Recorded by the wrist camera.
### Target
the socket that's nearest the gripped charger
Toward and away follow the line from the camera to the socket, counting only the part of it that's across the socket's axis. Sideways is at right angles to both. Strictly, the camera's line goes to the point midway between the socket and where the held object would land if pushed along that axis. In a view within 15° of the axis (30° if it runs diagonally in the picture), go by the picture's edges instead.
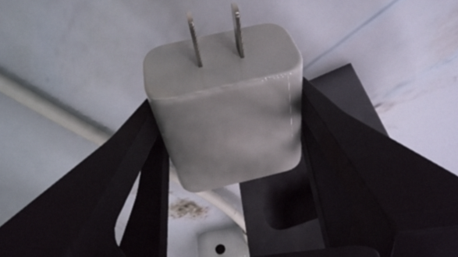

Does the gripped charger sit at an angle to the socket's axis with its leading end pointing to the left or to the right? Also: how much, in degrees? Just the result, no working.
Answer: 19° left
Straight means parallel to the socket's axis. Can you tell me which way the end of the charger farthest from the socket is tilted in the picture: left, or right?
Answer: Right
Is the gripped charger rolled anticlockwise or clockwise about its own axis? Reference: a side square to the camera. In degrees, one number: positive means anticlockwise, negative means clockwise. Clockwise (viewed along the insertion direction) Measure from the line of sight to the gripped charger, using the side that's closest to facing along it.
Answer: 5
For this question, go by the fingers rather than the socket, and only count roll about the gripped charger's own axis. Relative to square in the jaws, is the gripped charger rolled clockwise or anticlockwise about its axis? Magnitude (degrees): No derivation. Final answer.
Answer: 9° anticlockwise
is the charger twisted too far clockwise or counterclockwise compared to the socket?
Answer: counterclockwise
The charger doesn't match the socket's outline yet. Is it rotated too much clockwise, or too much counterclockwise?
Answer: It's rotated too much counterclockwise.
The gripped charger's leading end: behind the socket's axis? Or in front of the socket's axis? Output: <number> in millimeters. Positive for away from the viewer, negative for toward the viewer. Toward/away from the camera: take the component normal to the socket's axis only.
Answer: 10.5
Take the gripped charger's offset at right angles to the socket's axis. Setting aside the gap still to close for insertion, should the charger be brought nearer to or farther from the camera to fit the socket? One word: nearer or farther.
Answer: nearer
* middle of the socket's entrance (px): (314, 183)
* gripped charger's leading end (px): (237, 156)
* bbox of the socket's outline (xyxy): [259, 140, 378, 229]
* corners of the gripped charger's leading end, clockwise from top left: (175, 144), (283, 119), (305, 168), (182, 199)
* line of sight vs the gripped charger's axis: 39°
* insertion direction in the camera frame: [0.43, 0.59, 0.69]
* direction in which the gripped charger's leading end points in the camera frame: [0.10, 0.70, 0.71]
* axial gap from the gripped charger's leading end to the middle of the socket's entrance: 32.1 mm
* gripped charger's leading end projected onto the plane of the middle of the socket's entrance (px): (267, 192)
